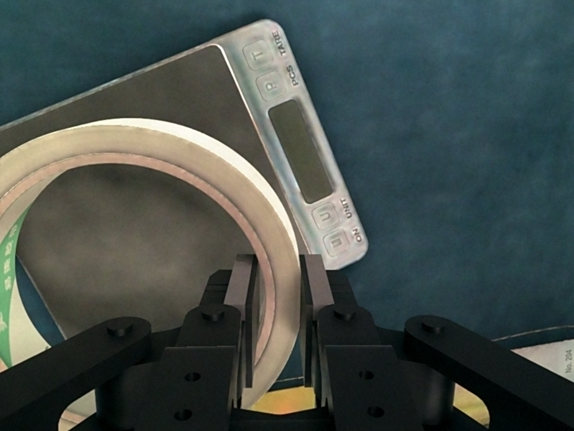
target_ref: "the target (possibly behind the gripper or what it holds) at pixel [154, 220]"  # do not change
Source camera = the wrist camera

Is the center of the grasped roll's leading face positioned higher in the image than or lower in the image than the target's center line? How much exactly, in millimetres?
lower, 10.7 mm
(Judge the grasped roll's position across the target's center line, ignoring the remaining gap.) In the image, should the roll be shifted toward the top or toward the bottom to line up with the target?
Toward the top
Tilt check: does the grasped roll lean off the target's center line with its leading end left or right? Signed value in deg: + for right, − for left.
7
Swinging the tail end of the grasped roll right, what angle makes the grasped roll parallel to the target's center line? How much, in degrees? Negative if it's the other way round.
7
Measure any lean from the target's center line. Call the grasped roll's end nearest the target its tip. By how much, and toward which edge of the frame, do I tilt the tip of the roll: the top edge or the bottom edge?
4° toward the bottom edge
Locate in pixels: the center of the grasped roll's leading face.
[142, 274]
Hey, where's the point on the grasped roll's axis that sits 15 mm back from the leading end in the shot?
[129, 294]
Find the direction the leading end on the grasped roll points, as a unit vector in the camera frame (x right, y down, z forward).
[-0.06, -0.23, 0.97]
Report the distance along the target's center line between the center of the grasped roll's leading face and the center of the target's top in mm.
Unclear from nearly end-on: probably 24 to 45 mm. A look from the side would help.
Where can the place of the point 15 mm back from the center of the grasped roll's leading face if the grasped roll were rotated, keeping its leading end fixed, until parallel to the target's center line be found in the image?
[135, 290]
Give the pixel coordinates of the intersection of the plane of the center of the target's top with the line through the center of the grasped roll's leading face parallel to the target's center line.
[154, 248]
